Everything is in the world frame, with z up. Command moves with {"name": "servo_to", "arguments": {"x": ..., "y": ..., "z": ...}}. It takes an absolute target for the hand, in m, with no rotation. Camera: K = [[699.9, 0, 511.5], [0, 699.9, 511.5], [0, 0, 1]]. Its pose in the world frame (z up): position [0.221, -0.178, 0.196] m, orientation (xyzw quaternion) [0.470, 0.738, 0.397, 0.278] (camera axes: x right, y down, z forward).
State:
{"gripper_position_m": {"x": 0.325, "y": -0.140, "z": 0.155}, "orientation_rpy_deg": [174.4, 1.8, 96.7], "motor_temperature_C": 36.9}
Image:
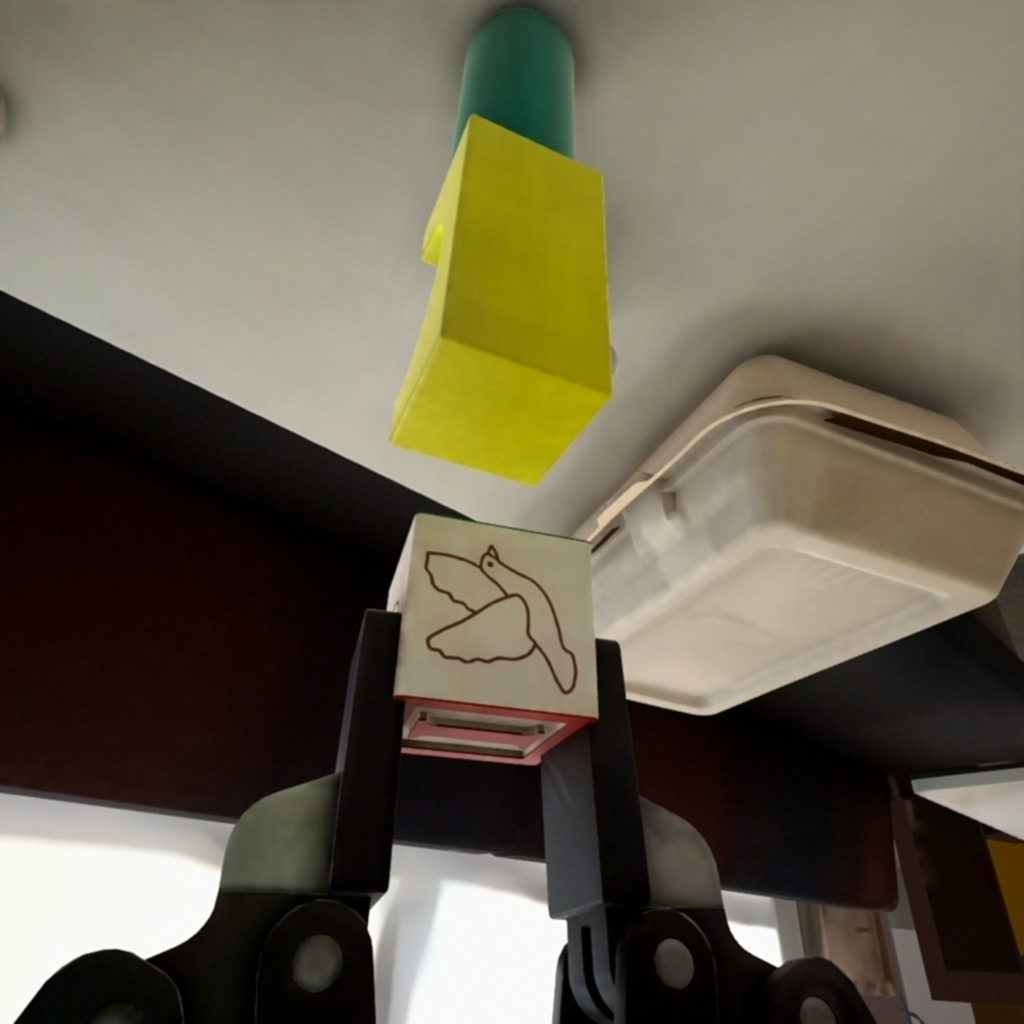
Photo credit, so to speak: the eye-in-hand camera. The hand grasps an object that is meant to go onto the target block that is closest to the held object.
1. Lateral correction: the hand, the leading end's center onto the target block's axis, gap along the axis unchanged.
{"name": "servo_to", "arguments": {"x": 0.306, "y": -0.147, "z": 0.155}}
